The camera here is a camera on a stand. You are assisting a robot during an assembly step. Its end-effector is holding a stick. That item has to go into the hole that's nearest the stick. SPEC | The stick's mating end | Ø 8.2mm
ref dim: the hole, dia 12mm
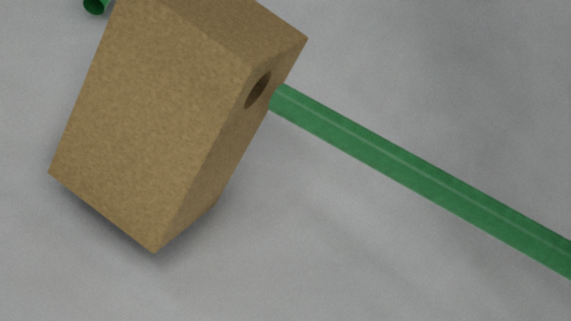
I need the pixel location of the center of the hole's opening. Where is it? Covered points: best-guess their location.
(257, 90)

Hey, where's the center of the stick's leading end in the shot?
(277, 97)

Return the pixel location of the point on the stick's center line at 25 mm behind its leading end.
(359, 143)

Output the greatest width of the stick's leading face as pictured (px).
31

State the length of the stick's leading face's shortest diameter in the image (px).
11

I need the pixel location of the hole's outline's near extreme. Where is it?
(253, 87)

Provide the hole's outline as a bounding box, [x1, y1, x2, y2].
[243, 71, 271, 108]

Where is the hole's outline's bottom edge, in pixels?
(244, 108)

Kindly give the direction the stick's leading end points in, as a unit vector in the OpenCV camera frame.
[-0.82, -0.49, 0.30]

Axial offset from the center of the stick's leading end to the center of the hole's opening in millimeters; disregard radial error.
5.8 mm

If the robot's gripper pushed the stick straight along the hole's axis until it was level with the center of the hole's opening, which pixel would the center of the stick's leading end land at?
(259, 84)

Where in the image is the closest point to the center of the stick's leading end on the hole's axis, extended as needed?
(275, 102)

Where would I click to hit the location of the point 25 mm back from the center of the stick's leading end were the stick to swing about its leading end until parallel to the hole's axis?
(356, 152)

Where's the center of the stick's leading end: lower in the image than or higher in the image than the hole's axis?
Higher

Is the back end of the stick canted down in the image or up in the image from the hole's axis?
Up

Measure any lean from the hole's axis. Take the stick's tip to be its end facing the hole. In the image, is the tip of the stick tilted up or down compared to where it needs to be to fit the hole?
down

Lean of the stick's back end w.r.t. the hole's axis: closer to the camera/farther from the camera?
Closer
